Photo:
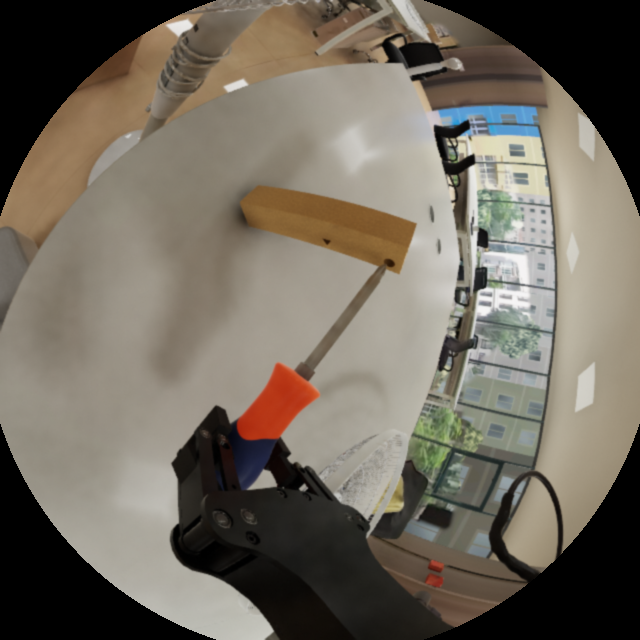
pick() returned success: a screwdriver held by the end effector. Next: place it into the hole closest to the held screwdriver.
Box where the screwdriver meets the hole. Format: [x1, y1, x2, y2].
[330, 240, 430, 340]
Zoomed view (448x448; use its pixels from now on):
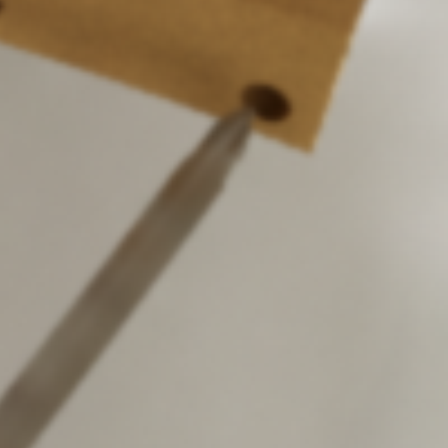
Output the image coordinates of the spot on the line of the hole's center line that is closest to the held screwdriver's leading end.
(256, 123)
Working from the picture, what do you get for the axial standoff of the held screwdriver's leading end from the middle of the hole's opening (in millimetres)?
4.1 mm
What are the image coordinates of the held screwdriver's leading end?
(250, 110)
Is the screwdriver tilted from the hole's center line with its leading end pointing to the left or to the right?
Right
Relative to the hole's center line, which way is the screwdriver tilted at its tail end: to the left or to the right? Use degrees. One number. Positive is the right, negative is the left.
-11
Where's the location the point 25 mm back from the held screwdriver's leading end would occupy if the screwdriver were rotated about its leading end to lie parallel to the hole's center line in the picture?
(187, 252)
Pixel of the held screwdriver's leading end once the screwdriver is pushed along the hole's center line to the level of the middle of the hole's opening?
(259, 89)
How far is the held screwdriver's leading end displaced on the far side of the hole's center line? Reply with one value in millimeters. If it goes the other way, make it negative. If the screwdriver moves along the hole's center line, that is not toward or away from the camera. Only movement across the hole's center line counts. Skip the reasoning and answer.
-2.0
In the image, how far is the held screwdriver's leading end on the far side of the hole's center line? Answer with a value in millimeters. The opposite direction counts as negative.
-2.0
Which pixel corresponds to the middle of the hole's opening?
(265, 103)
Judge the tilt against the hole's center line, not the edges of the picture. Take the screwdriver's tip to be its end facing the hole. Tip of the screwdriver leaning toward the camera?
Yes
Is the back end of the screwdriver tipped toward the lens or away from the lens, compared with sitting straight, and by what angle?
Away from the lens, 8°
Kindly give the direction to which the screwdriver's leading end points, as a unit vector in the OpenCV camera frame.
[0.61, -0.77, 0.18]
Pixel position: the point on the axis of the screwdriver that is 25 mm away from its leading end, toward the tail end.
(150, 245)
